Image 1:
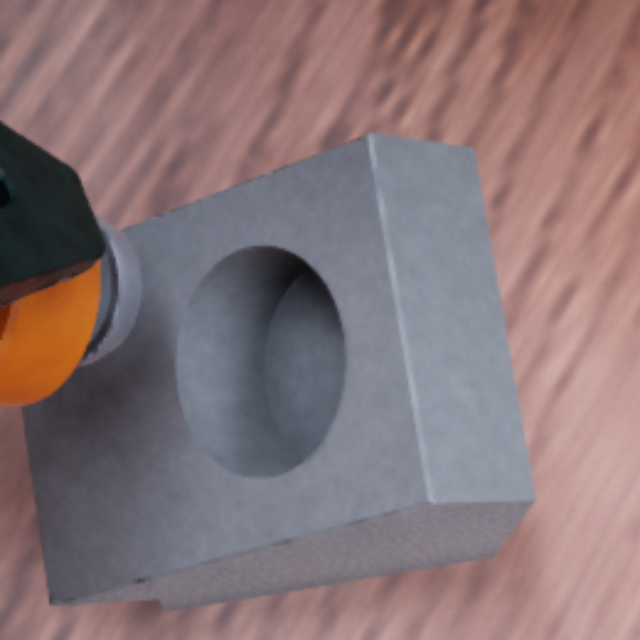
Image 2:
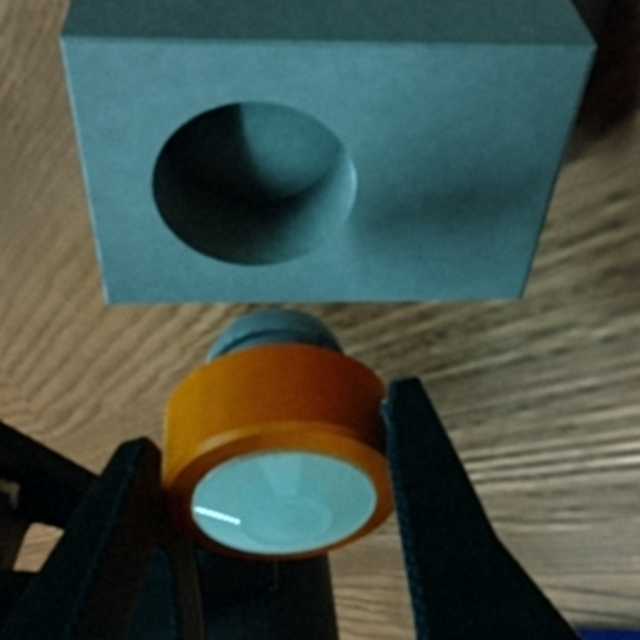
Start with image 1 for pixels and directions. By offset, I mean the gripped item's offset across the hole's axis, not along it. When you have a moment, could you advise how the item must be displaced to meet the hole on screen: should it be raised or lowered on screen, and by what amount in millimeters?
Lowered, 8.9 mm
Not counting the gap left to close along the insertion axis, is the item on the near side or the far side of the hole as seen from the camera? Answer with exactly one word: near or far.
far
